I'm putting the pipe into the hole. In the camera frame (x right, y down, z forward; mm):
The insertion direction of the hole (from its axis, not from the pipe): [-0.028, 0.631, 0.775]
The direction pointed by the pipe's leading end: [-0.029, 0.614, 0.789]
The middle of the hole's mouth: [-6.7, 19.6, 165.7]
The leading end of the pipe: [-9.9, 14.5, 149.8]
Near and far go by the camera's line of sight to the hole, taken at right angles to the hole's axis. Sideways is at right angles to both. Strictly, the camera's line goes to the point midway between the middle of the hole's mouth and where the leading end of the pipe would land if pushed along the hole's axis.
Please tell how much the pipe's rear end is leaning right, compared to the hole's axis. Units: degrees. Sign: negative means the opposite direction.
0
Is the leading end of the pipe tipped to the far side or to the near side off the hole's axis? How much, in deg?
Far side, 1 degree
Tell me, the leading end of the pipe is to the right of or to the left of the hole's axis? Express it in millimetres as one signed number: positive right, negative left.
-3.9
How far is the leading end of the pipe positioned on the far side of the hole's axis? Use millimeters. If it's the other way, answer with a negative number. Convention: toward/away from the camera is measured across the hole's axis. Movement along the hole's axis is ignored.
-5.9
